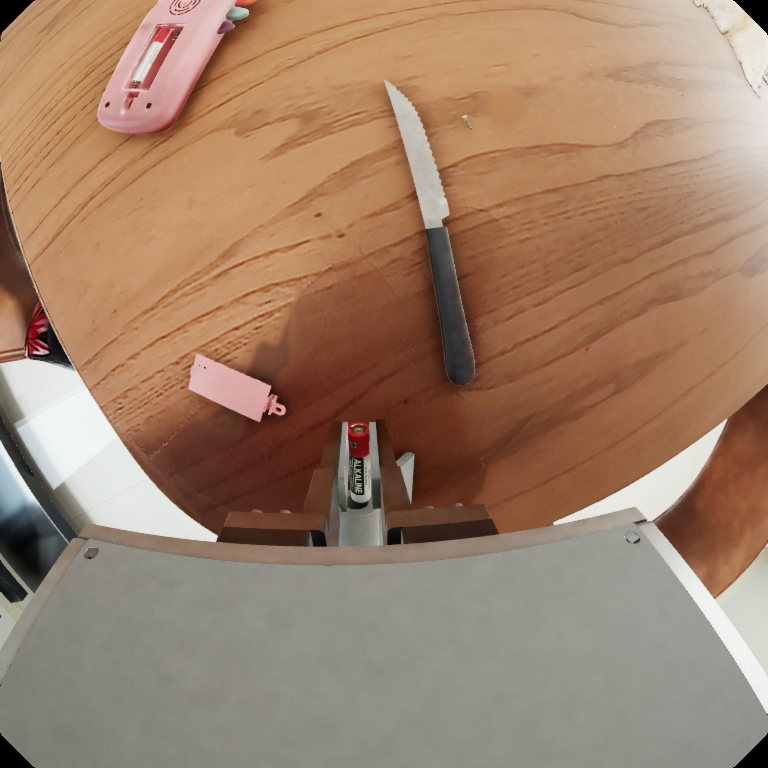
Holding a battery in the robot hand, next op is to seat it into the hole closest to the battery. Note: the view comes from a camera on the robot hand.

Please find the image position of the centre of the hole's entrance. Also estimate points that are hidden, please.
[356, 501]
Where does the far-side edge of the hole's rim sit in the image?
[356, 494]
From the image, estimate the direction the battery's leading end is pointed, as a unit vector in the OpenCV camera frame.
[-0.02, 0.87, 0.50]
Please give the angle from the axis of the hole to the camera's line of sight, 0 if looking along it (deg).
54
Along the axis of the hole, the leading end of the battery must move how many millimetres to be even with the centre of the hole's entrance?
4.0 mm
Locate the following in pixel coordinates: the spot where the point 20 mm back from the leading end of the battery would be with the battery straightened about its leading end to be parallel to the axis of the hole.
[360, 462]
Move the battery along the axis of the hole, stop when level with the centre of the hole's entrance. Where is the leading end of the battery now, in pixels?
[361, 501]
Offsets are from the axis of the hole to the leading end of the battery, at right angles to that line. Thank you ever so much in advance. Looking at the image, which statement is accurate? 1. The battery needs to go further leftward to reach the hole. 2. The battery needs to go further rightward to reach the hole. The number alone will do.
1
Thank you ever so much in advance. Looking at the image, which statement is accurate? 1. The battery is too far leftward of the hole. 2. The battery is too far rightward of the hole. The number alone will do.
2
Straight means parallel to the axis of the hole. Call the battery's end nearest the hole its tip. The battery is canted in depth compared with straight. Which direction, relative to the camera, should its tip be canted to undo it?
Toward the camera
